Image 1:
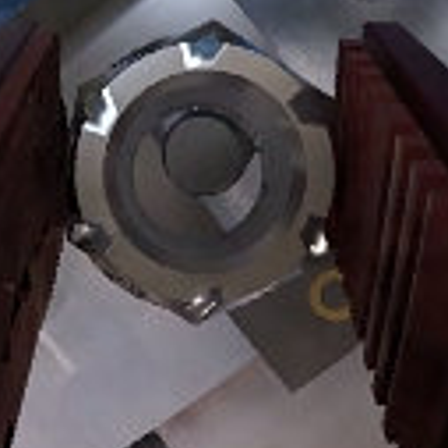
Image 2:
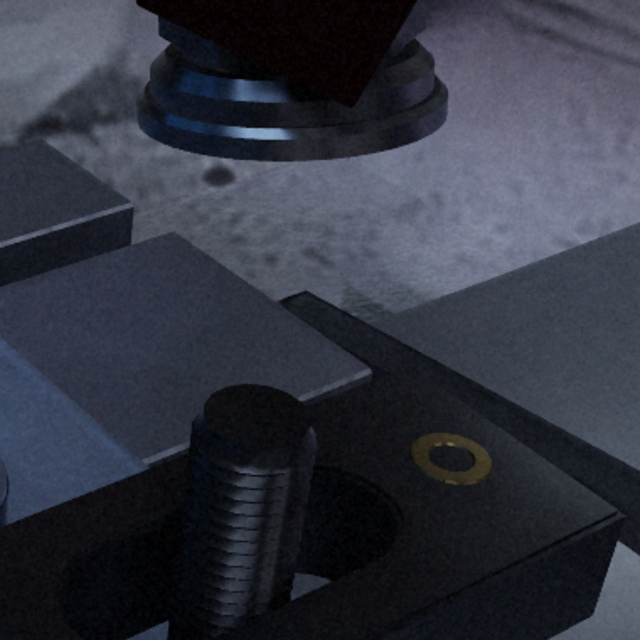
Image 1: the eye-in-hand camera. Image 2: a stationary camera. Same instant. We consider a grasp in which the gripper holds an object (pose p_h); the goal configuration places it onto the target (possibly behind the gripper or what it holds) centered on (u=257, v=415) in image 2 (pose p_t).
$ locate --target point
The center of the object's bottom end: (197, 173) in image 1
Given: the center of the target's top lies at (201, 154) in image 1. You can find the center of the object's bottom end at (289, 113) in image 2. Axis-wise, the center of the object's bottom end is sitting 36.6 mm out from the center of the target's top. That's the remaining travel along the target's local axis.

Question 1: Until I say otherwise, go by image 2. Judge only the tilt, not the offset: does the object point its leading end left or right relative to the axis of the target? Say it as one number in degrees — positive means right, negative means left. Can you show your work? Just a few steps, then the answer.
Leading end at (289, 113)
10 mm back along its center line: (290, 18)
If it were straight, that would be at (302, 22)
The difference has a component of 12.3 px left
At about 9.93 px/mm, that's 12.3 / 9.93 = 1.2 mm
Its tail end leans asin(1.2 / 10) = 7° that way, so its leading end points right
=> 7

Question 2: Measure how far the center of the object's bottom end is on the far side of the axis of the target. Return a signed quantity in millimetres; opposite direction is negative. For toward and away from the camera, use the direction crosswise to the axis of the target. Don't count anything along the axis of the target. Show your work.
Leading end at (289, 113), target at (257, 415)
Gap along the axis ≈ 36.6 mm
Pushed straight on, it lands at (250, 395)
Its miss has a component of 18.6 px away from the camera
Scale that way ≈ 4.94 px/mm
Offset = 18.6 / 4.94 = 3.8 mm
=> 3.8

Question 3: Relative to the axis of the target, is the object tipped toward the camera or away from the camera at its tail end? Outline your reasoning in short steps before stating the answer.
If it were straight, the object would be seen about 65° from end-on
It's seen about 73° from end-on
Its tail end leans 73 - 65 = 8° away from the camera, so its leading end points toward the camera
=> away

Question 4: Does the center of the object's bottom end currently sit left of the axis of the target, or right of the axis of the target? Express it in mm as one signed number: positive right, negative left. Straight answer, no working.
-1.1
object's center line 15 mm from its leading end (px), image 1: (201, 172)
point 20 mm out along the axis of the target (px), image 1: (185, 166)
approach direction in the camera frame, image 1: [0.16, -0.01, 0.99]
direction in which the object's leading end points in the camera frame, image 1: [0.01, 0.10, 1.00]
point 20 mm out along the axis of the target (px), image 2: (278, 267)
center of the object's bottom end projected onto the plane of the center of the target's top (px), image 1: (224, 150)
